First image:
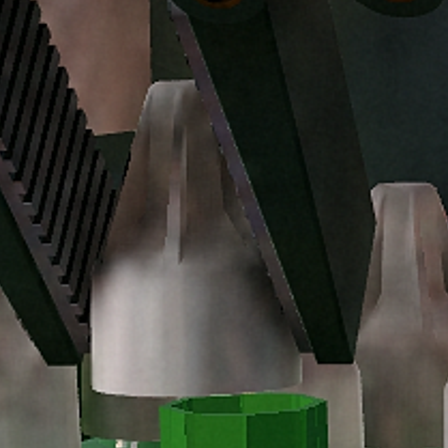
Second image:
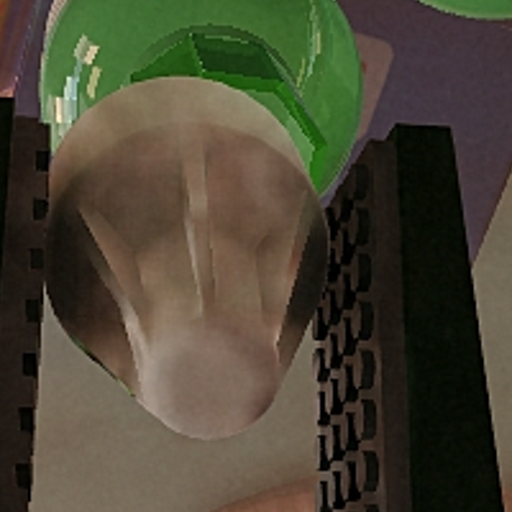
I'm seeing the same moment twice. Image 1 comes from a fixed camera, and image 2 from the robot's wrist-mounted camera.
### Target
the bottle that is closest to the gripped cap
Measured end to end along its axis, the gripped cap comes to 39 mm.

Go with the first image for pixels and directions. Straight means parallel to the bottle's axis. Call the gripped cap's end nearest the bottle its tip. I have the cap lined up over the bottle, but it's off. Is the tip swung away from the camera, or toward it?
Toward the camera.
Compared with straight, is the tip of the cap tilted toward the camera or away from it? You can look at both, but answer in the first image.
The tip is tilted 2° toward the camera.
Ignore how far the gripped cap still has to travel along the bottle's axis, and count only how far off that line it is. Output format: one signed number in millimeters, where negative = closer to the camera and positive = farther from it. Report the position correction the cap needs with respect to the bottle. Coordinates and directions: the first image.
1.7
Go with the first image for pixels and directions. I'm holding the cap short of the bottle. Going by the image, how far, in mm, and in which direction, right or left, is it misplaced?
5.8 mm, left
